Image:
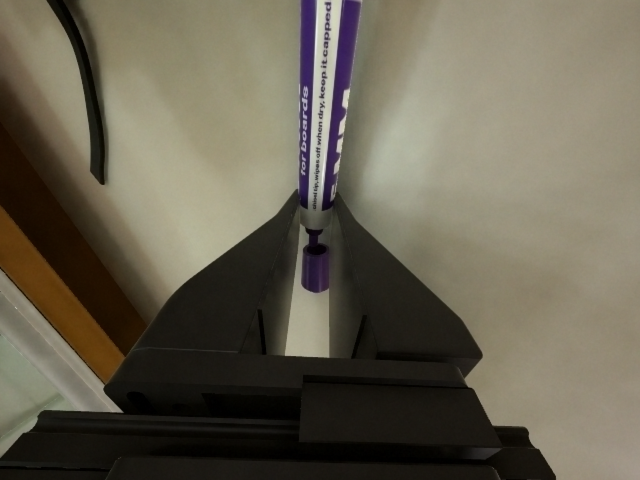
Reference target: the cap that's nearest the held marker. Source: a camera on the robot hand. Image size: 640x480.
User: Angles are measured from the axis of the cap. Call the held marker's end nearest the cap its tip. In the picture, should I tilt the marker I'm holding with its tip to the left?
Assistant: No

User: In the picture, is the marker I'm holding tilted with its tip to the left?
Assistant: Yes

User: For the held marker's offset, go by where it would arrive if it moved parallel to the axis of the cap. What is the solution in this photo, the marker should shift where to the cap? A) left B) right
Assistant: B

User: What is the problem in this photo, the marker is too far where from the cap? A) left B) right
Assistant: A

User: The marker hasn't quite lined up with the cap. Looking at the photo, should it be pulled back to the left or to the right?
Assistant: It should be pulled back to the right.

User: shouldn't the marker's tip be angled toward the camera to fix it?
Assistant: yes

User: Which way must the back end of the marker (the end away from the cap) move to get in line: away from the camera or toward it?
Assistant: Away from the camera

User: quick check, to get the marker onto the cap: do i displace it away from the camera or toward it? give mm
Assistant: toward the camera, 2.3 mm
